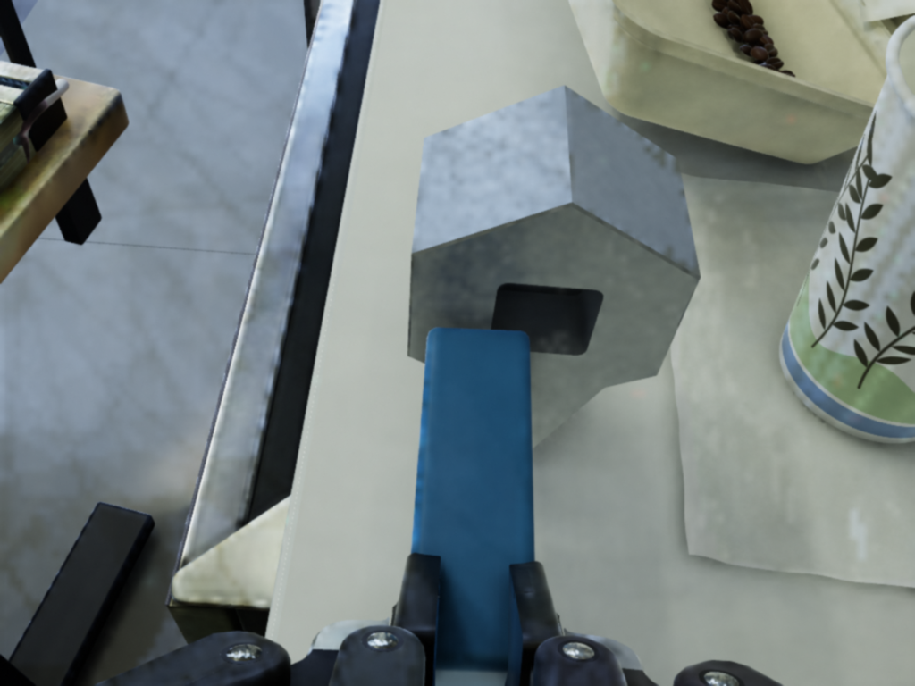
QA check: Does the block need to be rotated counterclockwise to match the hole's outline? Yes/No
No
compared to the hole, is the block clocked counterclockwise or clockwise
counterclockwise
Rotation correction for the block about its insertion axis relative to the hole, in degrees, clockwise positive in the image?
+3
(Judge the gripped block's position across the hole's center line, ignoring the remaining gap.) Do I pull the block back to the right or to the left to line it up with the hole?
right
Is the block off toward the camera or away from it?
away
